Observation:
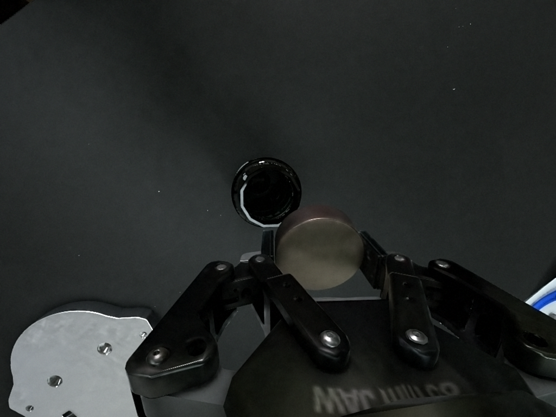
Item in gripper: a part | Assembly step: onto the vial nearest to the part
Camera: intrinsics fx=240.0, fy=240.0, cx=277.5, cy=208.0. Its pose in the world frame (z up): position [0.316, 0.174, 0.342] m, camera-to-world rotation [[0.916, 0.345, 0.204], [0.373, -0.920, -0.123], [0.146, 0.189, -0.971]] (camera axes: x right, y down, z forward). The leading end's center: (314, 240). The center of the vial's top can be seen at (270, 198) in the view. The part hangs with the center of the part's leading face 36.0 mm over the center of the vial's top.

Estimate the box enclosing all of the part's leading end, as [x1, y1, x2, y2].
[274, 204, 355, 271]
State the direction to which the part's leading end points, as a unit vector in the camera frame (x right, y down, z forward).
[-0.02, -0.46, 0.89]
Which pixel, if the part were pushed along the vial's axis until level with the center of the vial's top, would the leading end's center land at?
(302, 226)
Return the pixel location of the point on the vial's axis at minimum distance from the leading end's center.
(277, 206)
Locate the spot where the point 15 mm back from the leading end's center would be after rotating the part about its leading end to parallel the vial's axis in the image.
(322, 248)
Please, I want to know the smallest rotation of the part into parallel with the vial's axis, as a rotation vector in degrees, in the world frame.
[-17, 0, 0]
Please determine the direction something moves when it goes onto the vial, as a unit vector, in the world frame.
[0.00, 0.00, -1.00]
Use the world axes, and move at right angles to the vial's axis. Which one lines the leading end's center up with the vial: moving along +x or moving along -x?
-x
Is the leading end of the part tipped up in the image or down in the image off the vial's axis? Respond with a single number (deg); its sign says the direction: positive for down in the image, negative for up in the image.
-16
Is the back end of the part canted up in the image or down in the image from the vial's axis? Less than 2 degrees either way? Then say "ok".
down
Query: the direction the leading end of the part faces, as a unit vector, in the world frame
[0.00, 0.30, -0.95]
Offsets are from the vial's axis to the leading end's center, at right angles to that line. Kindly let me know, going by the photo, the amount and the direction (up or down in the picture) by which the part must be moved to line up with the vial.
Up, 24.1 mm
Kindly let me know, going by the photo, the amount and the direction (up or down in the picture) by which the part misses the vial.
Down, 24.1 mm
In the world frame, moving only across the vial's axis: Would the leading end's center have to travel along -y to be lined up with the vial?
no
